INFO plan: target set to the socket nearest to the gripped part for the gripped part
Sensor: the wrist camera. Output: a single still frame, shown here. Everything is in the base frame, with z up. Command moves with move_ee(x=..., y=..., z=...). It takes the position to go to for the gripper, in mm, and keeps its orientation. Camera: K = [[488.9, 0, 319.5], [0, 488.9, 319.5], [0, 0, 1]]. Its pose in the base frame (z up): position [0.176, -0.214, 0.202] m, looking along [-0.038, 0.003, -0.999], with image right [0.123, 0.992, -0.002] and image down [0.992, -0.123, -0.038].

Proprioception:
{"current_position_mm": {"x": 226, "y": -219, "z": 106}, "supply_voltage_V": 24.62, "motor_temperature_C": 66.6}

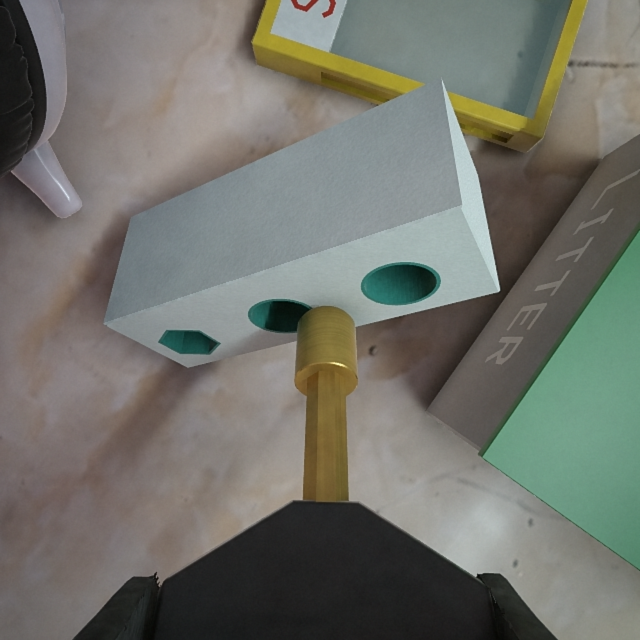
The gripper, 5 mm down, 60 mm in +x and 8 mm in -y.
move_ee(x=286, y=-227, z=101)
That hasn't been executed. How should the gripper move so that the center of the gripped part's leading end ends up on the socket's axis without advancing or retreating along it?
move_ee(x=224, y=-232, z=106)
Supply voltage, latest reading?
24.62 V
